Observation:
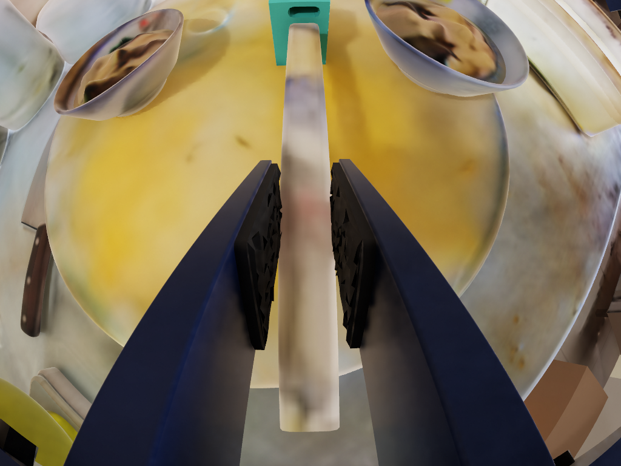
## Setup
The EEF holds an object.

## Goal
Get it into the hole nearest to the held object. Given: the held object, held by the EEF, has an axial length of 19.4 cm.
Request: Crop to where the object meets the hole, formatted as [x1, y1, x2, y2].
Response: [230, 0, 370, 140]
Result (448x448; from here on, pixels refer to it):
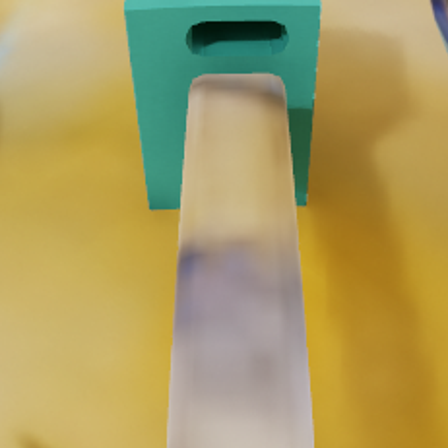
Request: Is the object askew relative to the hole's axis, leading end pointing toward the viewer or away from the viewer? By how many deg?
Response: 8° away
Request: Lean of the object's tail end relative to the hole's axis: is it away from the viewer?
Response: no
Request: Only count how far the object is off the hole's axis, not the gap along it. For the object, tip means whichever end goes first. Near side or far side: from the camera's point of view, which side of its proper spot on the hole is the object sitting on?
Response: Far side
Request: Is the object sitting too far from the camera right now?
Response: Yes
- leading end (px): [237, 88]
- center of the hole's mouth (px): [237, 38]
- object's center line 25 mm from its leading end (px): [237, 152]
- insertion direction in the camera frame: [-0.03, -0.98, 0.20]
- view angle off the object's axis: 28°
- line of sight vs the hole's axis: 33°
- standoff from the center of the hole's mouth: 14.6 mm
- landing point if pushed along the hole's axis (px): [236, 49]
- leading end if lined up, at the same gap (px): [238, 77]
